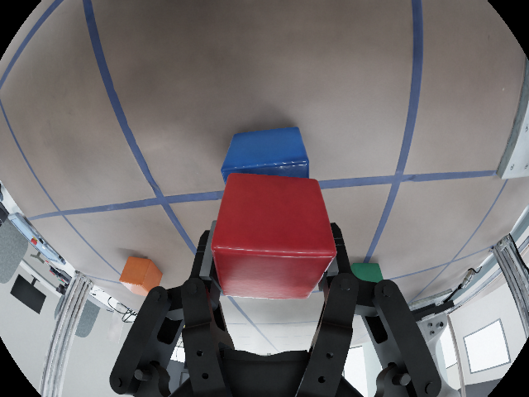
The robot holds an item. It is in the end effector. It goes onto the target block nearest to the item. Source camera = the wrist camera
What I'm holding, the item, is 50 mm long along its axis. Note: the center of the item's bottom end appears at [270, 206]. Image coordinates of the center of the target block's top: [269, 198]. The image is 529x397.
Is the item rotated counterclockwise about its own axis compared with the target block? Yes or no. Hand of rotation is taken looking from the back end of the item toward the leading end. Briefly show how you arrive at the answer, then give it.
Across its leading end, its midline runs from [230, 203] to [308, 208]
Matched to the target block, that would run from [231, 209] to [309, 202]
So it's rolled about 12° clockwise
Answer: no
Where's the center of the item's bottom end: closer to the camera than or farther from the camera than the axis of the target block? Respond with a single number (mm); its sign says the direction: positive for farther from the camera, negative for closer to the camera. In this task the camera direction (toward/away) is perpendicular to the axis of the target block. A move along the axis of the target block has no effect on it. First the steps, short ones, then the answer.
Leading end at [270, 206], target block at [269, 198]
Gap along the axis ≈ 2.2 mm
Pushed straight on, it lands at [270, 203]
Its miss has a component of 4.9 px farther from the camera
Scale that way ≈ 1.21 px/mm
Offset = 4.9 / 1.21 = 4.0 mm
Answer: 4.0
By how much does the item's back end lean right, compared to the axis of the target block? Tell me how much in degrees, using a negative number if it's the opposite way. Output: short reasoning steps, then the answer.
Leading end at [270, 206]
30 mm back along its center line: [270, 246]
If it were straight, that would be at [269, 247]
The difference has a component of 0.2 px right
At about 1.96 px/mm, that's 0.2 / 1.96 = 0.1 mm
Its back end leans asin(0.1 / 30) = 0° that way
Answer: 0
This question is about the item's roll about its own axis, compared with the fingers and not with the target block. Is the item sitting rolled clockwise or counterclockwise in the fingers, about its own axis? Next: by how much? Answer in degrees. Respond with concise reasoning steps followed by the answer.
Across its leading end, its midline runs from [230, 203] to [308, 208]
Square in the fingers, that would run from [231, 209] to [309, 203]
So it's rolled about 11° clockwise
Answer: clockwise, 11°
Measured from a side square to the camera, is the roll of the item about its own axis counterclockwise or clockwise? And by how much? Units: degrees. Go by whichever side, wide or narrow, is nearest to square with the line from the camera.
clockwise, 5°
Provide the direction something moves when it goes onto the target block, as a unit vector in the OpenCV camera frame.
[0.02, -0.67, 0.75]
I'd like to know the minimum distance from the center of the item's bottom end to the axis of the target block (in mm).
4.1 mm
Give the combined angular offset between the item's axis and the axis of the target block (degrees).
0°
